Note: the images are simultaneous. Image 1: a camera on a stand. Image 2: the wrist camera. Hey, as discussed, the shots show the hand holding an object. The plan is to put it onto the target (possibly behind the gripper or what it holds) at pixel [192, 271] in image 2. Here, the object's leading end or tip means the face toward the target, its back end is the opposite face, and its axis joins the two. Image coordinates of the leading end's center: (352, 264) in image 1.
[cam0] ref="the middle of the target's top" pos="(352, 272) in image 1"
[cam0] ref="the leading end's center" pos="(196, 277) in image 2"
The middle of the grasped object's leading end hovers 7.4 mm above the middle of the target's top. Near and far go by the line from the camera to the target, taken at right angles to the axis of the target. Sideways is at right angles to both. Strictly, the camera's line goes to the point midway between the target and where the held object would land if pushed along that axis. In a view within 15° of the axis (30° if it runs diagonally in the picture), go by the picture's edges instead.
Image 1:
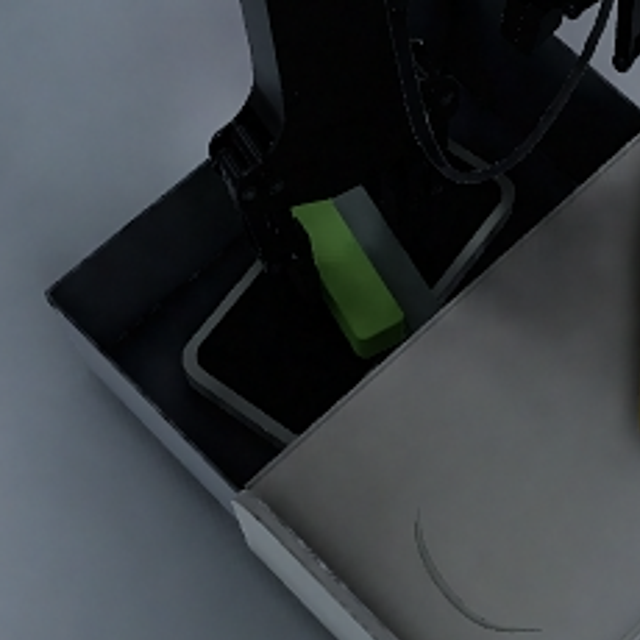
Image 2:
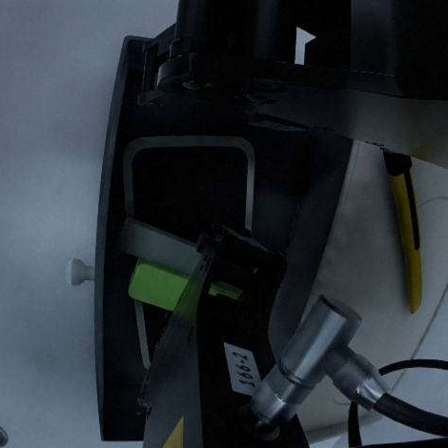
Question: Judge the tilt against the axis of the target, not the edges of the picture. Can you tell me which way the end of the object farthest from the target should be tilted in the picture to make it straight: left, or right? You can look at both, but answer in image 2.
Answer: Right
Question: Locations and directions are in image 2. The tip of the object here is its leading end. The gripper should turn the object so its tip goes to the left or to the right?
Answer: So the tip goes to the left.
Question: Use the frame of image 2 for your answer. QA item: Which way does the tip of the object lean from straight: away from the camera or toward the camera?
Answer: The tip leans 4° away from the camera.
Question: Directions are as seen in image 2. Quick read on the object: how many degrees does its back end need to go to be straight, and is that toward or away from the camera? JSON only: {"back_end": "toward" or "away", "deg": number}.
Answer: {"back_end": "away", "deg": 4}
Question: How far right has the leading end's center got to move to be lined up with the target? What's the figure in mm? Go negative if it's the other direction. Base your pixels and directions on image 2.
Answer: -0.4
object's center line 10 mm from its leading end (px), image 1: (352, 249)
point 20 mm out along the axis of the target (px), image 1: (352, 245)
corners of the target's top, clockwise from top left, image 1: (389, 98), (527, 186), (311, 462), (169, 363)
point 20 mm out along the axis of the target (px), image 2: (200, 286)
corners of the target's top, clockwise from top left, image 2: (120, 138), (257, 137), (241, 360), (144, 375)
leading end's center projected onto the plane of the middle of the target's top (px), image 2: (193, 272)
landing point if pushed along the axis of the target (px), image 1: (352, 274)
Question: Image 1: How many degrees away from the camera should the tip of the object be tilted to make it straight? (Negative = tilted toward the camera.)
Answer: 4°
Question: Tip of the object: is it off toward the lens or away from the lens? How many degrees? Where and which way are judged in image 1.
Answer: Toward the lens, 4°
